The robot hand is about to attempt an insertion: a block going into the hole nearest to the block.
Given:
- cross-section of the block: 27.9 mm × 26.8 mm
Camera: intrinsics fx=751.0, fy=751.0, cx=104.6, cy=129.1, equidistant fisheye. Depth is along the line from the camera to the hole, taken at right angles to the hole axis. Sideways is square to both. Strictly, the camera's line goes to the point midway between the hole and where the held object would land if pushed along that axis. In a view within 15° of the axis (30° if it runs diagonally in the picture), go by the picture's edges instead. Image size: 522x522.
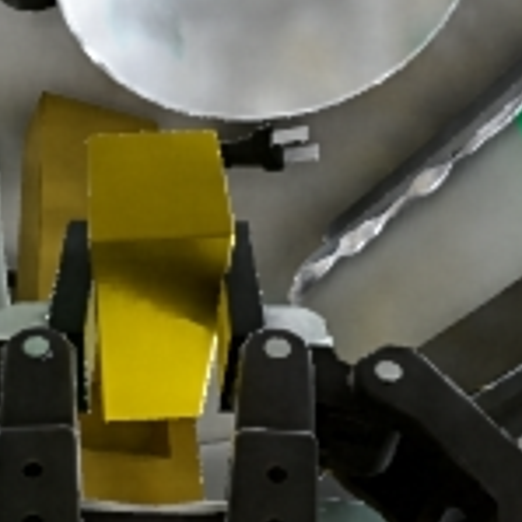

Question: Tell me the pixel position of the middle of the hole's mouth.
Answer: (124, 409)

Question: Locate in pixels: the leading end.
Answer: (149, 375)

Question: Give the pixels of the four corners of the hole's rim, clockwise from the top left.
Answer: (78, 359), (163, 372), (171, 458), (80, 449)

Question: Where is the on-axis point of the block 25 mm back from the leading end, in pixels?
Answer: (151, 330)

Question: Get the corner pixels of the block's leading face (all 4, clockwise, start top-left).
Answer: (100, 334), (192, 330), (201, 417), (102, 422)

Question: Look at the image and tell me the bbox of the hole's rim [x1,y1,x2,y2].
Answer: [78, 359, 171, 458]

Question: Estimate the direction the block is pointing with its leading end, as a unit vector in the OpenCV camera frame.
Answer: [0.03, 0.71, 0.70]

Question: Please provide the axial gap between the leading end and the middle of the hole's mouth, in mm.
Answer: 18.8

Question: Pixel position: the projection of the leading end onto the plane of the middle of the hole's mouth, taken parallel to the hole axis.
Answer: (123, 402)

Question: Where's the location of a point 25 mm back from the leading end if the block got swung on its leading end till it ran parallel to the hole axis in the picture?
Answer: (189, 331)

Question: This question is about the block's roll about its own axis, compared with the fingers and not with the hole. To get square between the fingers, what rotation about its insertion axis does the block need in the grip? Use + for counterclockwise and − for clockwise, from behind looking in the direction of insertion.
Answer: -5°

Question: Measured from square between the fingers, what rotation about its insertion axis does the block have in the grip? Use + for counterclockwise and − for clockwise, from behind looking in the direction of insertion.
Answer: 5°

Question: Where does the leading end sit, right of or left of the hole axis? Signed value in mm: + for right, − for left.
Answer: -1.6

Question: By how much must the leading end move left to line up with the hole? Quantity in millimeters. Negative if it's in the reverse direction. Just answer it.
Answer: -1.6

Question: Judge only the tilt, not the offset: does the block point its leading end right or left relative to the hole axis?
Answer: Right

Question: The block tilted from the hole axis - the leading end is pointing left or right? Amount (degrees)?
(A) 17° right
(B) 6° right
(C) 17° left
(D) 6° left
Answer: A

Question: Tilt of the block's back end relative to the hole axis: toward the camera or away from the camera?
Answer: Toward

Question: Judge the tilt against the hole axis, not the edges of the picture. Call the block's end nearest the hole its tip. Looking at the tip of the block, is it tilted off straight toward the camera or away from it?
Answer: Away
